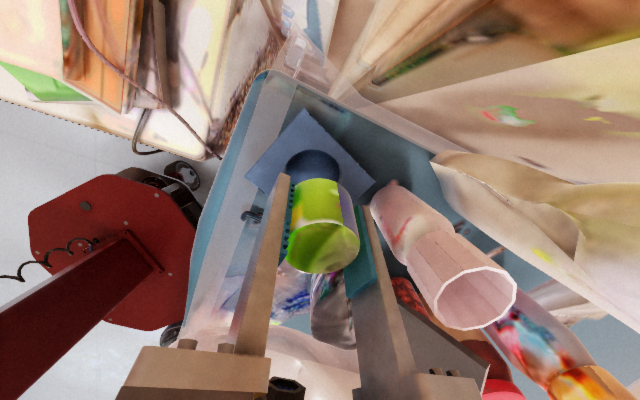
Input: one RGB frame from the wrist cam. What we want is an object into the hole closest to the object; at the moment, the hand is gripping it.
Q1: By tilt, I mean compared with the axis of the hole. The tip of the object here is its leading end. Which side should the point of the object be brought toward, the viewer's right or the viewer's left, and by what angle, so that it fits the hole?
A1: The viewer's right, 3°

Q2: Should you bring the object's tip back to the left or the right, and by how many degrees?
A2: The right, 3°

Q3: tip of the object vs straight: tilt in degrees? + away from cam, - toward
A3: -16°

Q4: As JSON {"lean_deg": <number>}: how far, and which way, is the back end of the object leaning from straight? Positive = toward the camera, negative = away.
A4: {"lean_deg": -16}

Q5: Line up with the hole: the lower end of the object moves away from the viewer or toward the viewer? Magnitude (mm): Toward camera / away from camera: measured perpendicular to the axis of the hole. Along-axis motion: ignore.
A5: 8 mm toward

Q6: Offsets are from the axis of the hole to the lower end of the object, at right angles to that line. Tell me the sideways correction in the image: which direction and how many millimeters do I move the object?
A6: Left, 3 mm

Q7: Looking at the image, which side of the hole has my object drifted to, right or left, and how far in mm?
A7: Right, 3 mm
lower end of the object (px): [317, 206]
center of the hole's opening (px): [312, 180]
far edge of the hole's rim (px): [312, 208]
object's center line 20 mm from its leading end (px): [319, 230]
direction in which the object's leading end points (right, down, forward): [-0.06, -0.59, 0.80]
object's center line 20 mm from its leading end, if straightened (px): [318, 221]
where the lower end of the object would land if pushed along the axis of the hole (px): [317, 190]
